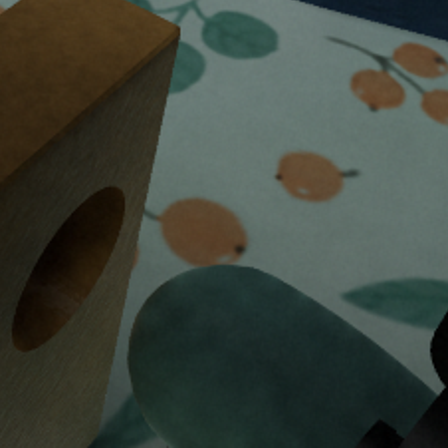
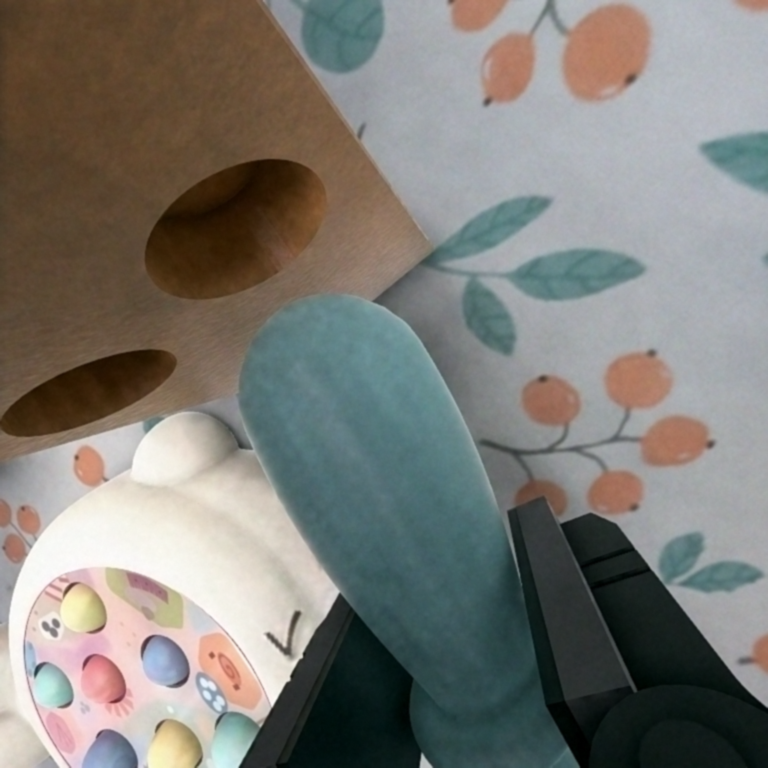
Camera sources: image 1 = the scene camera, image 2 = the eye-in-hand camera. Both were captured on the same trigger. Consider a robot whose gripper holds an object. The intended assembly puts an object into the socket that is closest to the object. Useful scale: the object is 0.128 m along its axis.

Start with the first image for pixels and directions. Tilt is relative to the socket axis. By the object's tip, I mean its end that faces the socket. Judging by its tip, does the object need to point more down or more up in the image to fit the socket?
down
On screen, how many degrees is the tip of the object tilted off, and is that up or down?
3°, up
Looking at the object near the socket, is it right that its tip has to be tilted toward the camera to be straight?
Yes
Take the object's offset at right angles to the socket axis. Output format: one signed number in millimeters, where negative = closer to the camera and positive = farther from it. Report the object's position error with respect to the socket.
-0.9
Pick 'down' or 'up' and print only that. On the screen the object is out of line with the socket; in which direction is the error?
up
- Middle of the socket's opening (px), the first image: [70, 270]
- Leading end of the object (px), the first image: [147, 306]
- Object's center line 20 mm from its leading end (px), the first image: [249, 381]
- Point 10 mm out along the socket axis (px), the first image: [118, 301]
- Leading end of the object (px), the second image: [295, 306]
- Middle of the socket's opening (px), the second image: [247, 240]
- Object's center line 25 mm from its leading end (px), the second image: [366, 441]
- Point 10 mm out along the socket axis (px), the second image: [280, 288]
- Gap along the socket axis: 14.8 mm
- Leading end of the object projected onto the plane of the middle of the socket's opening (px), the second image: [244, 234]
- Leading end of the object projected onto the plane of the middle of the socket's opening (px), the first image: [75, 260]
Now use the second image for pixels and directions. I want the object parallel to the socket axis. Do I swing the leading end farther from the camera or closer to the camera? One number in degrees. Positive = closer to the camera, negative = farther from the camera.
1
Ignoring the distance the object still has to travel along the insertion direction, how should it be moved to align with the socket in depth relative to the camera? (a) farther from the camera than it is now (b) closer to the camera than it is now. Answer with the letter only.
a
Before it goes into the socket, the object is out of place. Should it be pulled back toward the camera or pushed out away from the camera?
Pushed out
